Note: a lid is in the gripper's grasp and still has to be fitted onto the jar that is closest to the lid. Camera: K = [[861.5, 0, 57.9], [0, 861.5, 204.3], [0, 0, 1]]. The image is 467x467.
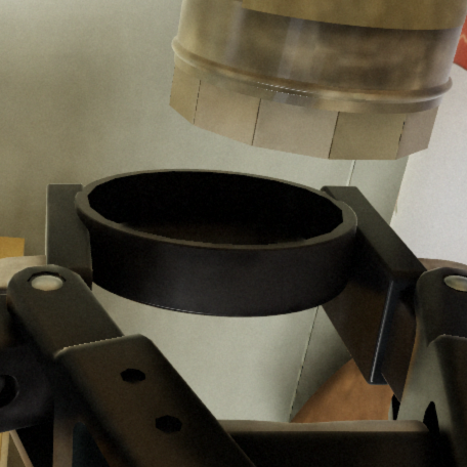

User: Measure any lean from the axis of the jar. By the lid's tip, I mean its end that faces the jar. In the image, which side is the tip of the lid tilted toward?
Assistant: Left
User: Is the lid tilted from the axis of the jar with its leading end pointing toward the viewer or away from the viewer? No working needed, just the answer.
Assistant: Away
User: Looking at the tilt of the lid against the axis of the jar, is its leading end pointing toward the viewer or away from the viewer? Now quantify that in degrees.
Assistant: Away, 5°
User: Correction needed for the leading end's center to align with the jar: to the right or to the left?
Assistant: Right
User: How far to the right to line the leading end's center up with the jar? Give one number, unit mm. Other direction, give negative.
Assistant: 11.4
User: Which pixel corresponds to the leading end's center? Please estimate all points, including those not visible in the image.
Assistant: (212, 202)
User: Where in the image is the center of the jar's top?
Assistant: (295, 117)
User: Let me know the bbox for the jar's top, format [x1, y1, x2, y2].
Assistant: [170, 83, 426, 160]
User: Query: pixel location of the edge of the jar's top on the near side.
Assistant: (293, 154)
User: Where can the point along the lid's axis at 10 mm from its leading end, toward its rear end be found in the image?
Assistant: (208, 254)
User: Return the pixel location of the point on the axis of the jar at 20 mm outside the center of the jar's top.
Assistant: (273, 221)
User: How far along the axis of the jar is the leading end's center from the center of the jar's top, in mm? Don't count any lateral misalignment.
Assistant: 17.3 mm
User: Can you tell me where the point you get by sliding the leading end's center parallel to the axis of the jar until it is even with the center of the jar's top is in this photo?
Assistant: (228, 111)
